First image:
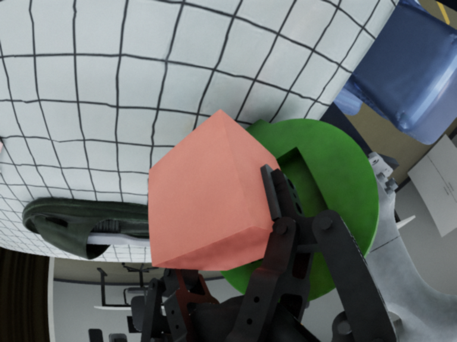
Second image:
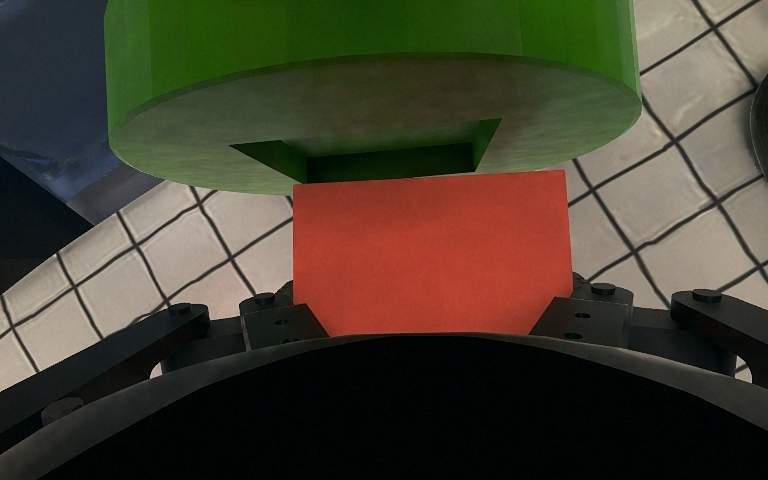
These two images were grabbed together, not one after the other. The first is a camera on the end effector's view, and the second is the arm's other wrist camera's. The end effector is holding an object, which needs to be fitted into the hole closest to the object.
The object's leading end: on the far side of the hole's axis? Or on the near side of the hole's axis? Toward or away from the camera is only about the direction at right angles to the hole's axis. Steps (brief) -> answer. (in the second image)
The second image: leading end at (425, 195), hole at (378, 161)
The first image: leading end at (252, 214), hole at (275, 204)
Let g be the gap along the axis, d the offset away from the second image's camera, and s the offset to the right in the second image
s ≈ 15.1 mm
In the second image it looks 12.1 mm out along the axis: 0.98 g + 0.22 d - 0.01 s = 12.1
In the first image it looks 14.4 mm across the axis (down is positive): -0.7 d + 0.71 s = 14.4
Solving: g = 13.7 mm, d = -5.3 mm
Final answer: Near side
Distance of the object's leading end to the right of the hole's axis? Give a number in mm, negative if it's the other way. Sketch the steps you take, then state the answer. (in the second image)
Leading end at (425, 195), hole at (378, 161)
Gap along the axis ≈ 13.7 mm
Pushed straight in, it lands at (422, 154)
Its miss has a component of 44.5 px right
Scale that way ≈ 2.96 px/mm
Offset = 44.5 / 2.96 = 15.0 mm
Final answer: 15.0
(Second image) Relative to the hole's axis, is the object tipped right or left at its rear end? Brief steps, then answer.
Leading end at (425, 195)
30 mm back along its center line: (429, 286)
If it were straight, that would be at (431, 286)
The difference has a component of 2.5 px left
At about 3.06 px/mm, that's 2.5 / 3.06 = 0.8 mm
Its rear end leans asin(0.8 / 30) = 2° that way, so its leading end points right
Final answer: Left
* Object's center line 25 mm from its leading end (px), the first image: (232, 207)
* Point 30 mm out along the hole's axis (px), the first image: (255, 195)
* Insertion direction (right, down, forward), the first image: [0.64, 0.34, 0.68]
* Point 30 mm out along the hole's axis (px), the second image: (383, 248)
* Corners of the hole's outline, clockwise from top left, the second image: (227, 145), (502, 117), (475, 172), (306, 186)
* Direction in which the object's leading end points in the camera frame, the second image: [-0.04, -1.00, 0.04]
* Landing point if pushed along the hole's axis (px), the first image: (261, 217)
